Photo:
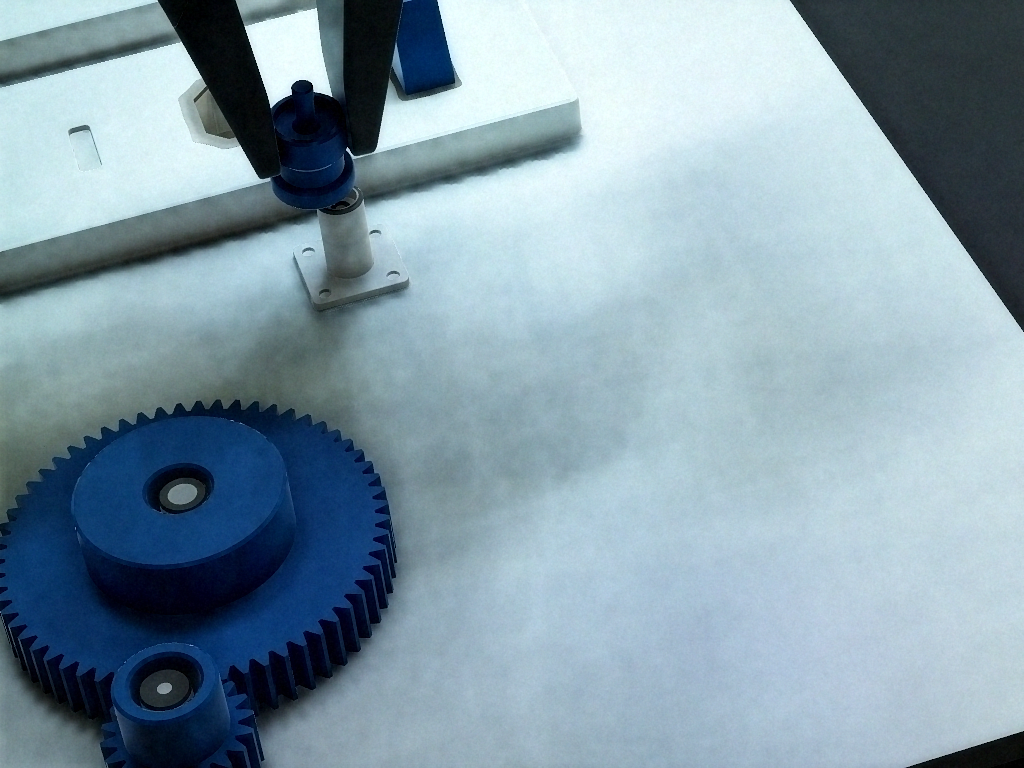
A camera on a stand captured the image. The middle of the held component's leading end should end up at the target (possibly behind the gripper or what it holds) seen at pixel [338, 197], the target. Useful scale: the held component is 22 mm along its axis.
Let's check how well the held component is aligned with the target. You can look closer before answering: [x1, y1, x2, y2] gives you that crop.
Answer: [230, 30, 430, 230]
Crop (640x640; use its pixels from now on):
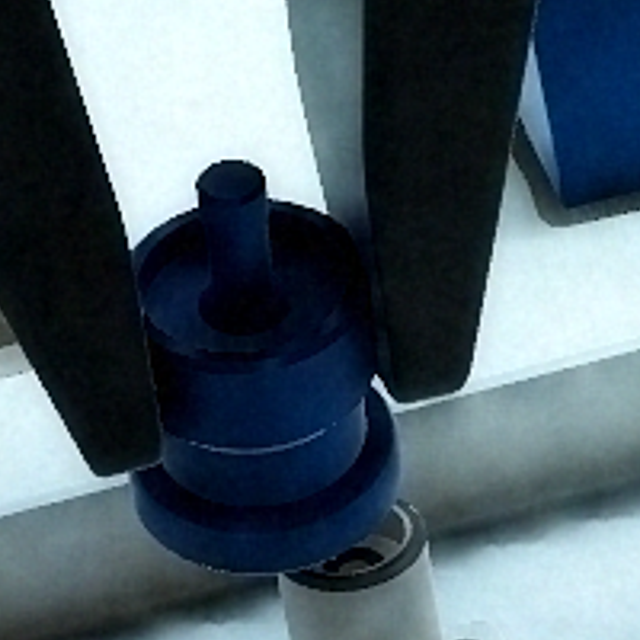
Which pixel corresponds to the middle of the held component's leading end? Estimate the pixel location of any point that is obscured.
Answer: (267, 484)
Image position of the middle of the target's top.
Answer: (347, 535)
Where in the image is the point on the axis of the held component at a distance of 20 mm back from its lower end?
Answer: (234, 212)
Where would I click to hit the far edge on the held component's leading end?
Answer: (252, 391)
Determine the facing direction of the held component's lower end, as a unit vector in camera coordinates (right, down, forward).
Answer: [0.03, 0.66, 0.75]
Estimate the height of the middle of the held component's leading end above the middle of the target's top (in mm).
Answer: 2.3 mm
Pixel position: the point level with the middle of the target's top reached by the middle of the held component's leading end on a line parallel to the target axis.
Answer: (273, 516)
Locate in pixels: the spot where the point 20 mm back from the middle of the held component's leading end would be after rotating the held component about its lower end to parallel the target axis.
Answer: (213, 186)
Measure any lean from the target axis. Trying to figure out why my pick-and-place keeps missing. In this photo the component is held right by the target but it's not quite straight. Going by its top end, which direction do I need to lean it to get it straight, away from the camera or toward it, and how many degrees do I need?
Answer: Away from the camera, 7°
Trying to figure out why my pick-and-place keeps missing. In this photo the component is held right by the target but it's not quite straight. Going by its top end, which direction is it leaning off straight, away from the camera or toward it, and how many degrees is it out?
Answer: Toward the camera, 7°
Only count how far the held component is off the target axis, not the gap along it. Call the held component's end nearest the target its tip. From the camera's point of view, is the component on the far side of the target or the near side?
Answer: The far side
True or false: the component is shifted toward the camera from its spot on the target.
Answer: False
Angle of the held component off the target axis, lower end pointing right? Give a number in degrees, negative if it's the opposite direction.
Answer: -2
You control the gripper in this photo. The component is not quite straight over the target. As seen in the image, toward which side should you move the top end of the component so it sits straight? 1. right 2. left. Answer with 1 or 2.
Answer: 2
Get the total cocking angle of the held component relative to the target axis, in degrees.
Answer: 7°
